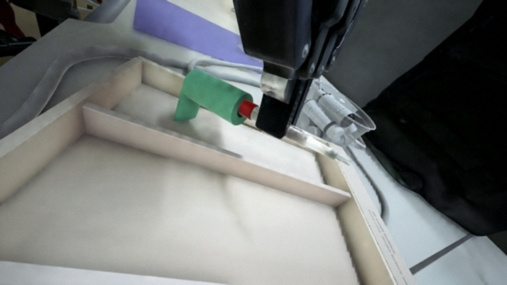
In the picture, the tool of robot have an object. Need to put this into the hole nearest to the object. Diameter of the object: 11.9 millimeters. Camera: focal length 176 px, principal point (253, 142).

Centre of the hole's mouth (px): (242, 110)
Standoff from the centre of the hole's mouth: 0.24 cm
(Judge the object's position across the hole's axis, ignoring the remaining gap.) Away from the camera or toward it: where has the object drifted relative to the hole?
Toward it
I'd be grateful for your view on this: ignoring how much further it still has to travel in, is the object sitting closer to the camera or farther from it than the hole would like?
closer
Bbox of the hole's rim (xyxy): [237, 102, 247, 117]
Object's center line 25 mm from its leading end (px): (269, 121)
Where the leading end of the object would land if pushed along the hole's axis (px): (239, 105)
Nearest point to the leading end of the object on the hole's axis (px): (245, 111)
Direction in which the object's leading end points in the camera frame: [-0.79, -0.48, 0.37]
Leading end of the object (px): (242, 106)
